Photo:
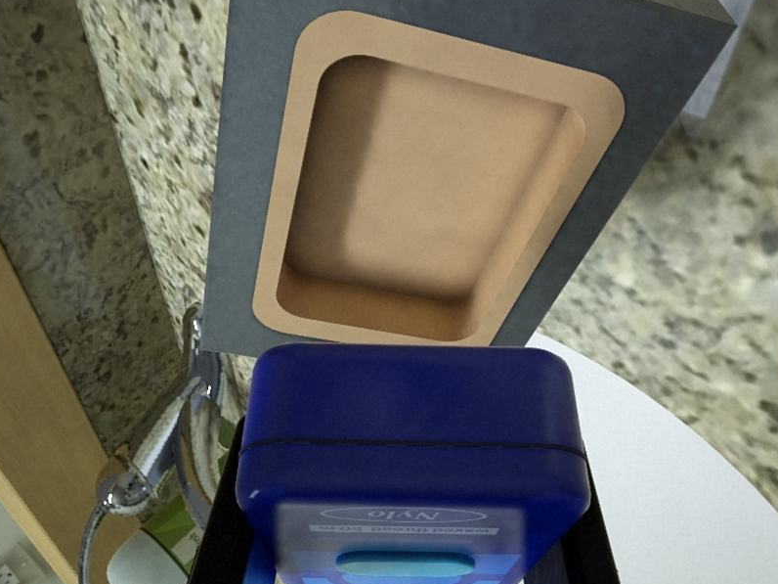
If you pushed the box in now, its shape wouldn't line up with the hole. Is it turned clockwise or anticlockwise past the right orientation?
It's turned anticlockwise past it.
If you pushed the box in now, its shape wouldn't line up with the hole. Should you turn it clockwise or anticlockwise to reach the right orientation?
Turn it clockwise.
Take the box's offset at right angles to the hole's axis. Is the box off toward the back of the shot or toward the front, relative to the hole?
Toward the back
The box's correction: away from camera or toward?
Toward the camera.
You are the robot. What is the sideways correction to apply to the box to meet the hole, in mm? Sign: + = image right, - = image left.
+2 mm
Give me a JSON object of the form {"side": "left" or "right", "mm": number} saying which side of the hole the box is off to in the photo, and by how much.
{"side": "left", "mm": 2}
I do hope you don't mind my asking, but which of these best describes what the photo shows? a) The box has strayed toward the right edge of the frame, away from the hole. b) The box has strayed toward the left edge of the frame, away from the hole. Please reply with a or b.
b
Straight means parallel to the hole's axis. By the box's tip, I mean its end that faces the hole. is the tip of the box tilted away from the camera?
no
